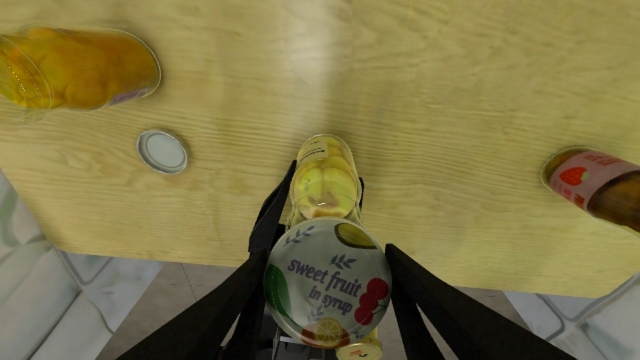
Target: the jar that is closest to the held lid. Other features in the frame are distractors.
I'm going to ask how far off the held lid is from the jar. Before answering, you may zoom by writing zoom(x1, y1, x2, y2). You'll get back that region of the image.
zoom(190, 80, 470, 360)
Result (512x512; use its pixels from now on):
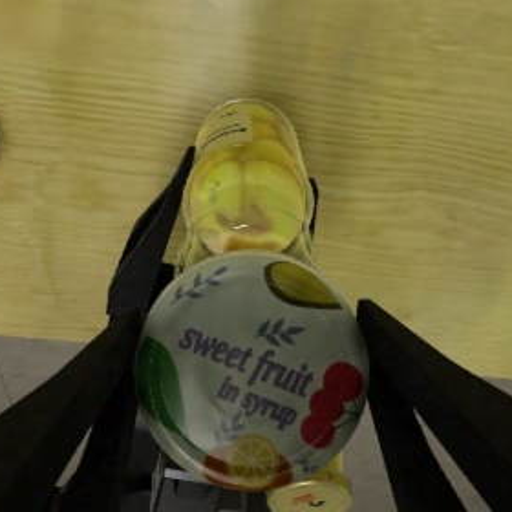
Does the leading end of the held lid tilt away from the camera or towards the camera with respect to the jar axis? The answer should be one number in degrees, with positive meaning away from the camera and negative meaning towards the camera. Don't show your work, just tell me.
31
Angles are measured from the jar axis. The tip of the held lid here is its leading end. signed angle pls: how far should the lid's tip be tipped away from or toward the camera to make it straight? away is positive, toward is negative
-31°
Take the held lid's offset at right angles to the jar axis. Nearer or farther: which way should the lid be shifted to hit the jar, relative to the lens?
Farther
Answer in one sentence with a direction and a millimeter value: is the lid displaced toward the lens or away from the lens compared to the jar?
It is displaced 11.6 mm toward the lens.
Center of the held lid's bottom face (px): x=250, y=360
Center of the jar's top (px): x=248, y=284
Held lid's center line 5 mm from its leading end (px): x=251, y=369
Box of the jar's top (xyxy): [174, 224, 323, 334]
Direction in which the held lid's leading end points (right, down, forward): [0.02, 0.00, 1.00]
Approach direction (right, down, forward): [0.01, -0.51, 0.86]
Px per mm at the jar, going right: 2.8
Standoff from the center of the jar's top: 39.5 mm
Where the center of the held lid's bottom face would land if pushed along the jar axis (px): x=248, y=260
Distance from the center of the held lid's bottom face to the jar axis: 11.6 mm
